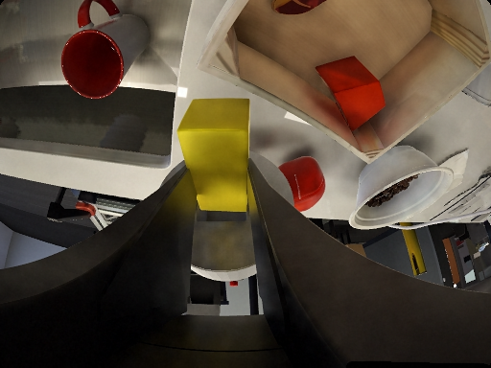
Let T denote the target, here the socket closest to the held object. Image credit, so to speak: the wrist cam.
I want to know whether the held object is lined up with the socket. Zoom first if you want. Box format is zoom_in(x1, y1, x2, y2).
zoom_in(150, 130, 310, 290)
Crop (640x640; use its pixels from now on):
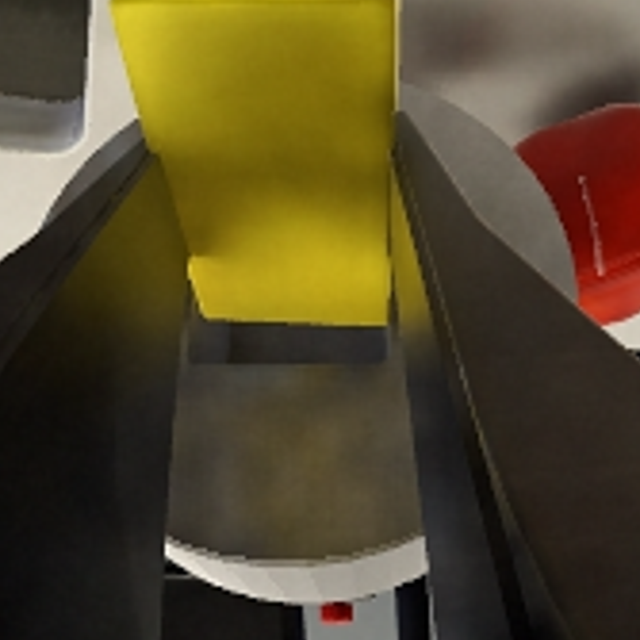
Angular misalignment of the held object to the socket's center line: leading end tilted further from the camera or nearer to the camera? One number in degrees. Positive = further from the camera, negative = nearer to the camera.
-5
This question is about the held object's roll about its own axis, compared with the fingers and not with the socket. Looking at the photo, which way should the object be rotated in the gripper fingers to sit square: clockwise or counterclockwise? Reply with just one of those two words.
counterclockwise
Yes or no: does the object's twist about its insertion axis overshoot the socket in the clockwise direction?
Yes
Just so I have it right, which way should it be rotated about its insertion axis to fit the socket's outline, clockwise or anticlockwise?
Anticlockwise
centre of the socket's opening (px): (289, 276)
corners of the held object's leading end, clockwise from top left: (231, 179), (396, 183), (389, 329), (203, 321)
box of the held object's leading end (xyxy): [203, 179, 396, 329]
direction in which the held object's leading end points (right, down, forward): [0.01, 0.62, 0.78]
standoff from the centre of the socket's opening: 8 mm
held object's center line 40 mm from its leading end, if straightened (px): (280, 79)
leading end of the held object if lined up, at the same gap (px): (285, 250)
